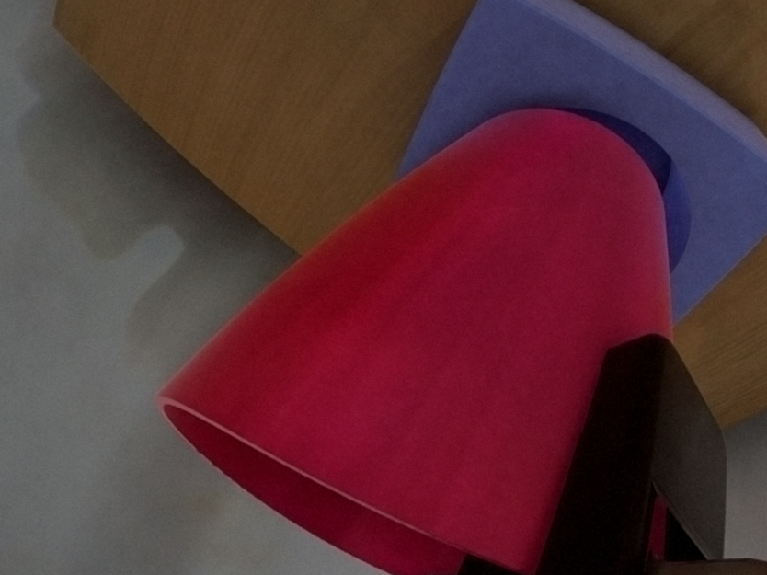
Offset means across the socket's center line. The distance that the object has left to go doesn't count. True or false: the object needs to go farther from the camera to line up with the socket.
True

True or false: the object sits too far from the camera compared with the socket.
False

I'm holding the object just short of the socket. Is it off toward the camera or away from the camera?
It's off toward the camera.

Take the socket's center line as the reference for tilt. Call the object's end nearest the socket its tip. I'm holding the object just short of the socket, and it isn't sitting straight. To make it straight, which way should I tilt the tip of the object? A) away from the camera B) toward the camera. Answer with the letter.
A

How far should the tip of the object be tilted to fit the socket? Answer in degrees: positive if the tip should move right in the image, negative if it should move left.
-10°

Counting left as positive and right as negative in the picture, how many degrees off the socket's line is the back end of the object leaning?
10°

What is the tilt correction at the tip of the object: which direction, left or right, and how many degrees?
Left, 10°

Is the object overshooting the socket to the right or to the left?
left
